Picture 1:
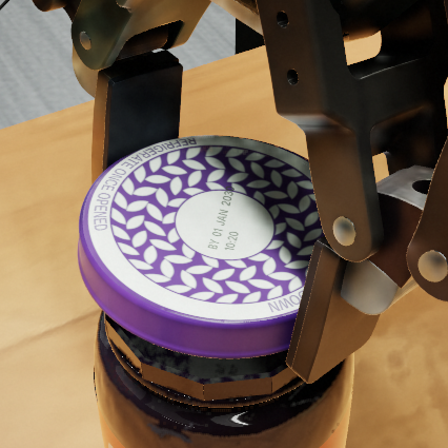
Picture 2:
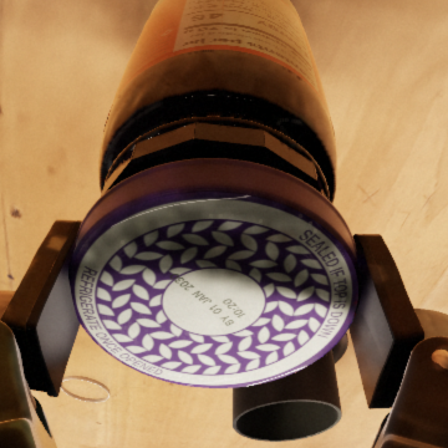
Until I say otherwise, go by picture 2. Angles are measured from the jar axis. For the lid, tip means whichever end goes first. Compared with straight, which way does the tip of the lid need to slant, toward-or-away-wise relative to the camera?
Toward the camera
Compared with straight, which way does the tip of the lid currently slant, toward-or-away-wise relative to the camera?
Away from the camera
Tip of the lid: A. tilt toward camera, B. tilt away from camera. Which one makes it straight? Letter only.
A
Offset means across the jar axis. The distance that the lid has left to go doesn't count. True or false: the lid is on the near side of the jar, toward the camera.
False
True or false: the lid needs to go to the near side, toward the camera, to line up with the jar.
True
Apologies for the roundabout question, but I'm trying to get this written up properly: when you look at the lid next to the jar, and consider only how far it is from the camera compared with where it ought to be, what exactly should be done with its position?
Move it closer to the camera
